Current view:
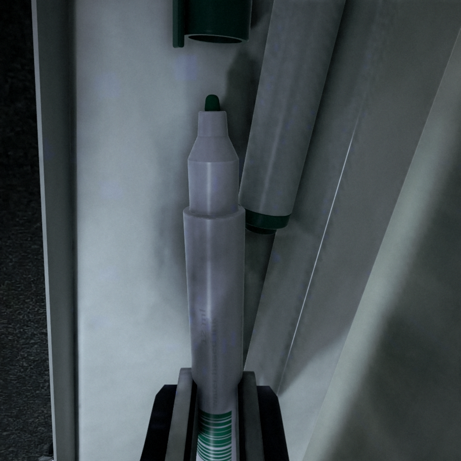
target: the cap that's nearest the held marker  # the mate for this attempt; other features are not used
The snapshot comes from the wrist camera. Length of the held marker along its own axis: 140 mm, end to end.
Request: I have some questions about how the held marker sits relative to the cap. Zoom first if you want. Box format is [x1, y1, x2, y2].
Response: [100, 0, 380, 280]
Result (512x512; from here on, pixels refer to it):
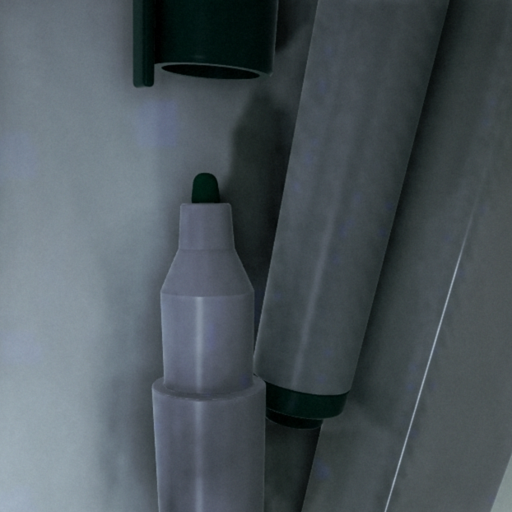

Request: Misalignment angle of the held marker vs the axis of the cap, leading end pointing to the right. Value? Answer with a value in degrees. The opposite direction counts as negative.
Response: -4

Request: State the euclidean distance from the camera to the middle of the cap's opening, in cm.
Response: 9.8 cm

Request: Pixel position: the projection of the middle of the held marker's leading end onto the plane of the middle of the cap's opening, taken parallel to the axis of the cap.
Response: (209, 64)

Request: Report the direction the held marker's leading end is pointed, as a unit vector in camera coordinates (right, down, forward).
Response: [0.00, -0.95, -0.32]

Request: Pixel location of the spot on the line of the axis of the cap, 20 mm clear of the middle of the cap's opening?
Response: (204, 220)

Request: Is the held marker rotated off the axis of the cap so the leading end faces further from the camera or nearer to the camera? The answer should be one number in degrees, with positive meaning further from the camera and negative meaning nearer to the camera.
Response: 5

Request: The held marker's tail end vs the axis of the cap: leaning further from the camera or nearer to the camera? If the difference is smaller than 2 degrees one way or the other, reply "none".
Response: nearer

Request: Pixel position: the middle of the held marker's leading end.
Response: (205, 172)

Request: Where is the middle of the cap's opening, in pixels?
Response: (210, 72)

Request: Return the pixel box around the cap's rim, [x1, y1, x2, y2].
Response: [161, 64, 259, 79]

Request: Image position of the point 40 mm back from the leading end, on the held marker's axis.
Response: (210, 443)

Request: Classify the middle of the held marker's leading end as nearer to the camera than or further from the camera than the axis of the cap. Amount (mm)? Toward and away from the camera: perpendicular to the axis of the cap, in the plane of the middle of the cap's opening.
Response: nearer, 7.7 mm

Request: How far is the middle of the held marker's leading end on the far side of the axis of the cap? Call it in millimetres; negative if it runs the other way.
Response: -7.7

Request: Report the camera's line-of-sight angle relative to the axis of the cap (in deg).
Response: 84 degrees
